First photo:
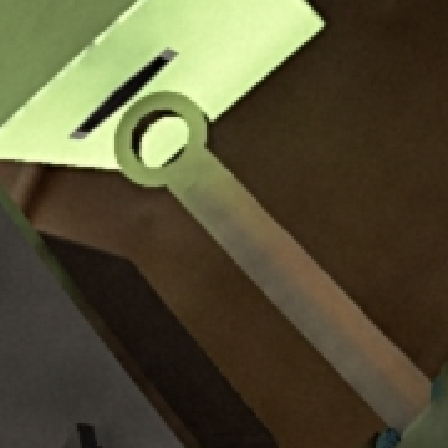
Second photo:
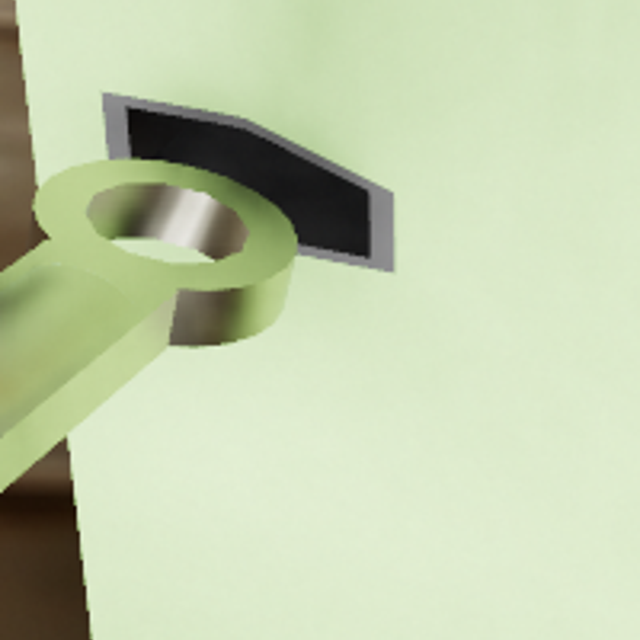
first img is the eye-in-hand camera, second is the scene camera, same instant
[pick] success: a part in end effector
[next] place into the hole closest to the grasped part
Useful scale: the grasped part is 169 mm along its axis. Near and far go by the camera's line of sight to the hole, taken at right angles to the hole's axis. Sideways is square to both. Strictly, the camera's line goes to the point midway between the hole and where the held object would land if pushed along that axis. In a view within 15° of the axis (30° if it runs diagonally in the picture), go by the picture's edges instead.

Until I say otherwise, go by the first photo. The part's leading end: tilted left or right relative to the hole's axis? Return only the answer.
Left

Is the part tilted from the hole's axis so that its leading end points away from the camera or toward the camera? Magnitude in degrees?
Away, 14°

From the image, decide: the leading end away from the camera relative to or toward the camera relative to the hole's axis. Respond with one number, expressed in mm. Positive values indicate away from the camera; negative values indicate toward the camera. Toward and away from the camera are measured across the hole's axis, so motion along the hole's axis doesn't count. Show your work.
The first photo: leading end at [134, 110], hole at [123, 95]
The second photo: leading end at [220, 205], hole at [248, 182]
Let g be the gap along the axis, d the offset away from the first photo's camera, and s the offset to the right in the first photo
s ≈ 0.0 mm
In the first photo it looks 3.3 mm out along the axis: 0.96 g + 0.29 d = 3.3
In the second photo it looks -0.2 mm across the axis (down is positive): 0.43 d + 0.9 s = -0.2
Solving: g = 3.6 mm, d = -0.5 mm
Final answer: -0.5
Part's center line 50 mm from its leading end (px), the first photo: [326, 316]
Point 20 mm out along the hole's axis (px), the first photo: [193, 183]
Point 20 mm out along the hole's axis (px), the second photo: [76, 343]
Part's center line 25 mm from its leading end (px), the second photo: [31, 354]
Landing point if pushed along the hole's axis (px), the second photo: [249, 178]
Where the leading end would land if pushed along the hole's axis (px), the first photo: [122, 94]
